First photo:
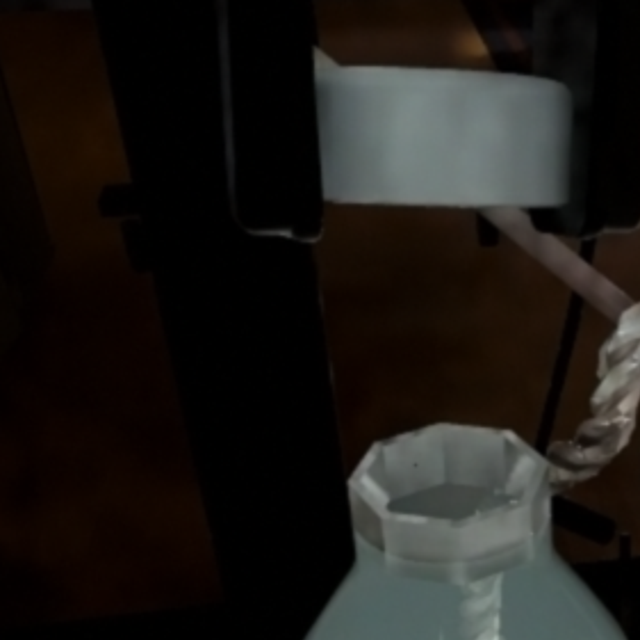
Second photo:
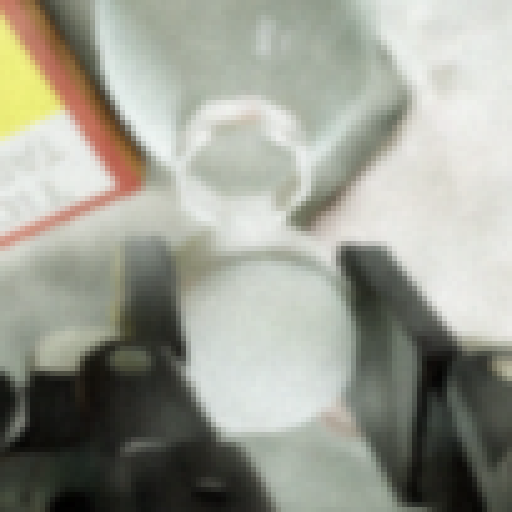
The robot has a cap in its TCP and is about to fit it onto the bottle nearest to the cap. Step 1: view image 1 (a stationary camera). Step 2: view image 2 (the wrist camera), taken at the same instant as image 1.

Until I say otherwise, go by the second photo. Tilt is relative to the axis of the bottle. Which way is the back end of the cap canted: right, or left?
It's canted right.

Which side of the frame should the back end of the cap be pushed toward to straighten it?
Left

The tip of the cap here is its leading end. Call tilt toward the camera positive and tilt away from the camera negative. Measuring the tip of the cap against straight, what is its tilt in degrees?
-15°
